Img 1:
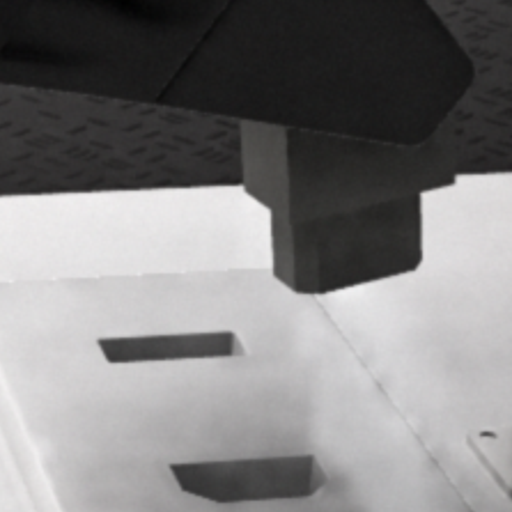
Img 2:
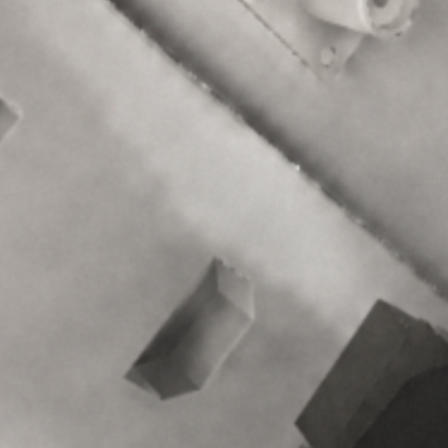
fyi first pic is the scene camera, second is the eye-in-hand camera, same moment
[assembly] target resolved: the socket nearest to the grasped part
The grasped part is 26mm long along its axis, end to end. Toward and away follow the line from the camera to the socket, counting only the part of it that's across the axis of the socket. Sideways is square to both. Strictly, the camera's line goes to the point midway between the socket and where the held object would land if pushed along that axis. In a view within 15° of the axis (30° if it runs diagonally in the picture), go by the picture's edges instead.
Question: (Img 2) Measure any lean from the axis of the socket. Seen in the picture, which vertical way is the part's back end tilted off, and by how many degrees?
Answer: Down, 8°
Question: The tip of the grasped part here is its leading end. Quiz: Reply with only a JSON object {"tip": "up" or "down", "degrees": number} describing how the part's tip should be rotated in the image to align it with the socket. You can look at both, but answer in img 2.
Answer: {"tip": "down", "degrees": 8}
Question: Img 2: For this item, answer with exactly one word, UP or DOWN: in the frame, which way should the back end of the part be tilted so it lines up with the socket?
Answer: UP
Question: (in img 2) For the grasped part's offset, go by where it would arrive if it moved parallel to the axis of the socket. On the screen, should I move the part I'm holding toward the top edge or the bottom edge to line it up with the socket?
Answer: bottom
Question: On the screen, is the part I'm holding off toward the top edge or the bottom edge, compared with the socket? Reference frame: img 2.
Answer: top
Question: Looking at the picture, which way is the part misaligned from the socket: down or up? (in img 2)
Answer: Up
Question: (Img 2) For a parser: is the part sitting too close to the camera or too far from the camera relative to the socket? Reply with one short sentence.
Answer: It is too far from the camera.
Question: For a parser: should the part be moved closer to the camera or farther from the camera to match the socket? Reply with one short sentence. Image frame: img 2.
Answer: It should be moved closer to the camera.
